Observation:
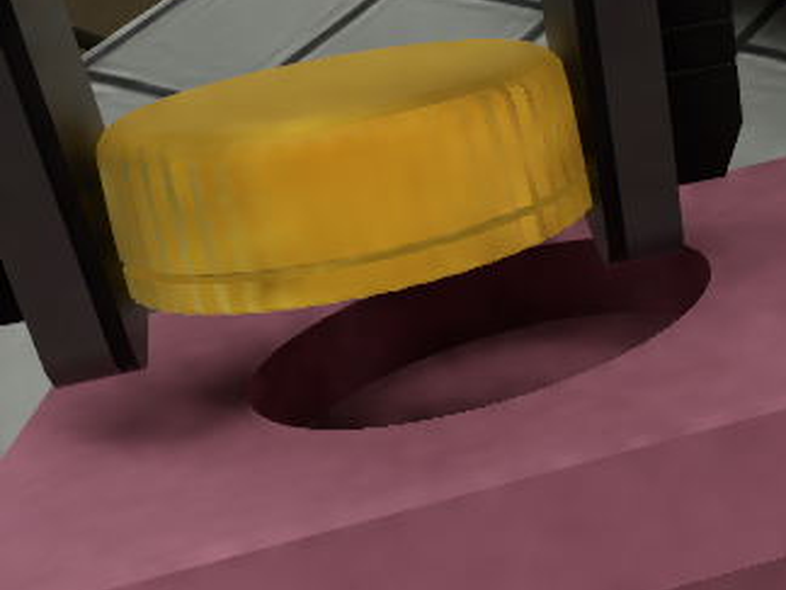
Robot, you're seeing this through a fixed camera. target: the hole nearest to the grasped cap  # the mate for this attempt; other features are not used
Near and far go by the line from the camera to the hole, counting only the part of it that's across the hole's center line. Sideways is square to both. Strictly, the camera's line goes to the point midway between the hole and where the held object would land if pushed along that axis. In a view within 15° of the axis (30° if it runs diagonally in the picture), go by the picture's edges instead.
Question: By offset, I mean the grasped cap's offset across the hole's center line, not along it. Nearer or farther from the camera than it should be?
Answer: nearer
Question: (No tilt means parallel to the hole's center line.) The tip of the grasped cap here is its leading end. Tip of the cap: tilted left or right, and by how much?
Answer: Left by 4°
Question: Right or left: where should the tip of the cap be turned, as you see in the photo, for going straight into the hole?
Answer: right
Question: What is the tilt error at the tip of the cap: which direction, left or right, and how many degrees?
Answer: Left, 4°
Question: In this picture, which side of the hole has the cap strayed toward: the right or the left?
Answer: It has strayed toward the left.
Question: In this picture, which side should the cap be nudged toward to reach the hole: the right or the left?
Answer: It should be nudged toward the right.
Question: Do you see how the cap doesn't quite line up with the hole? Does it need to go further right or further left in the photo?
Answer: It needs to go further right.
